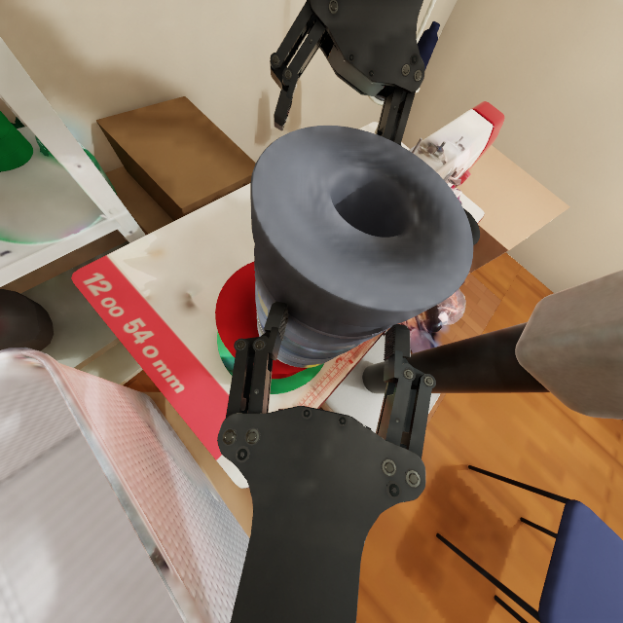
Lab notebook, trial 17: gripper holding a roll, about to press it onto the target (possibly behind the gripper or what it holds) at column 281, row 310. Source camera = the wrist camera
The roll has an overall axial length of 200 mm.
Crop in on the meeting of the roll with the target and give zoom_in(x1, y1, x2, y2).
zoom_in(60, 150, 420, 510)
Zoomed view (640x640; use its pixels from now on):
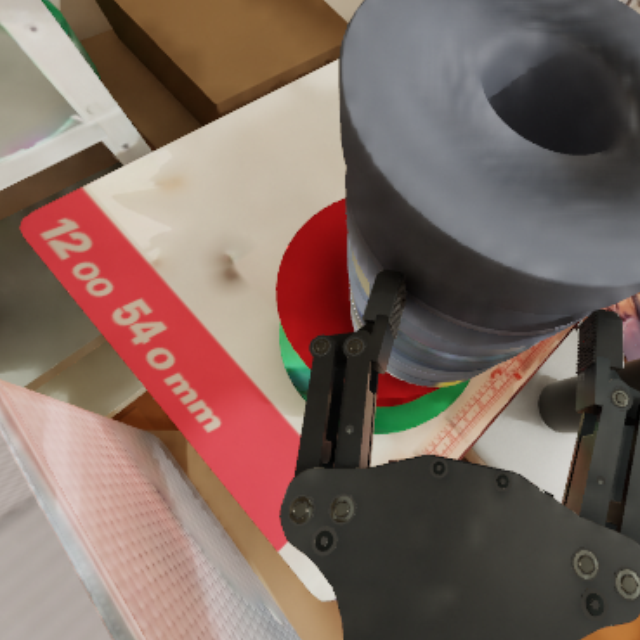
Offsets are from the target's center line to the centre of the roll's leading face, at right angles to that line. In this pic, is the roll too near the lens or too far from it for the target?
Too near
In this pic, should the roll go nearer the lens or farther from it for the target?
Farther
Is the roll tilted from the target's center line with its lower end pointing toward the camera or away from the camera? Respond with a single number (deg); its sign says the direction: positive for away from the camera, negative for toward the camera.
-2
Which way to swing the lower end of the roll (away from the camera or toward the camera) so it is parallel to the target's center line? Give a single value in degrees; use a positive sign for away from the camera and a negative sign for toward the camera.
2
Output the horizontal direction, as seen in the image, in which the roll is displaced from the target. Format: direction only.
right
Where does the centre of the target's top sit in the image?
(393, 284)
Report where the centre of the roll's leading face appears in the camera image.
(433, 305)
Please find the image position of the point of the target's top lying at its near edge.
(350, 391)
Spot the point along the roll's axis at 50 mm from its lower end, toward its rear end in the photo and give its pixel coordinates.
(448, 279)
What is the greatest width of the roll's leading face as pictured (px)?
162 px
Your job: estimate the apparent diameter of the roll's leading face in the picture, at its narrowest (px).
150 px
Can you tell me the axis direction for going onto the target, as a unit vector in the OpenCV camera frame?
[-0.20, 0.34, 0.92]
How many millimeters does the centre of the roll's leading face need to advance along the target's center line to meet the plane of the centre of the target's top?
Can't tell exactly at this size: roughly 0 to 15 mm. A closer look would settle it.
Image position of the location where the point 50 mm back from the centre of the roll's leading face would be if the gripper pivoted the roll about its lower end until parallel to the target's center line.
(446, 281)
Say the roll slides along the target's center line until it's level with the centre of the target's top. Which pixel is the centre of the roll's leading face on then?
(432, 307)
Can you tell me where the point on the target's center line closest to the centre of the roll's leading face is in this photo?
(394, 281)
